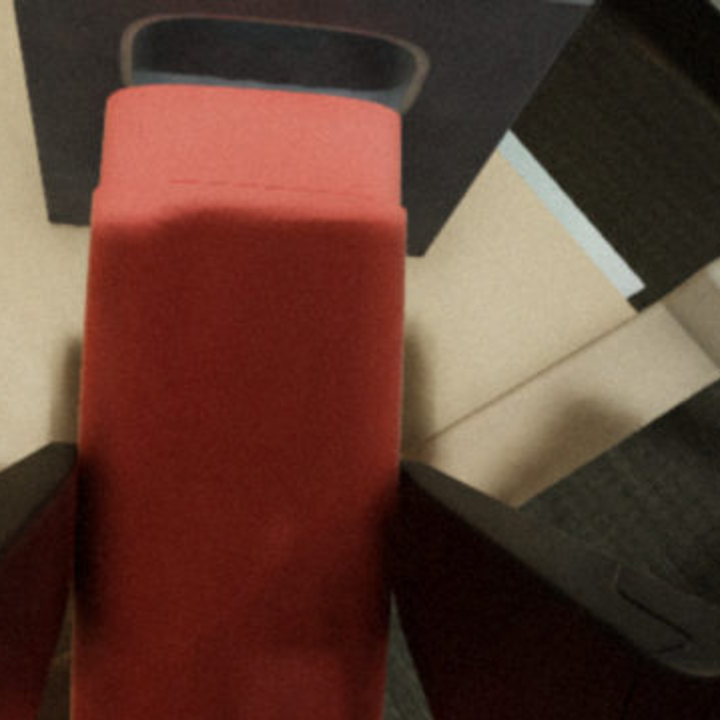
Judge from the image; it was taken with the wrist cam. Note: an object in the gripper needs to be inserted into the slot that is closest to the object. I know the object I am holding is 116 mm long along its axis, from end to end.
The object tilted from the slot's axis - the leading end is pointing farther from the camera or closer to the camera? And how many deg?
closer, 12 deg
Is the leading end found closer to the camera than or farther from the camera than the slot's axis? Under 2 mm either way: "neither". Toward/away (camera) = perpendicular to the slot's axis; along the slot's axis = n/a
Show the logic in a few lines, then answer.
Leading end at (251, 119), slot at (271, 73)
Gap along the axis ≈ 13.6 mm
Pushed straight in, it lands at (255, 44)
Its miss has a component of 29.0 px closer to the camera
Scale that way ≈ 4.78 px/mm
Offset = 29.0 / 4.78 = 6.1 mm
Answer: closer
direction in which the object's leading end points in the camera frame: [0.06, -0.98, 0.17]
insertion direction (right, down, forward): [0.07, -0.92, 0.38]
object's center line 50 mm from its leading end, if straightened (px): (235, 463)
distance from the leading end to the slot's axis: 6.6 mm
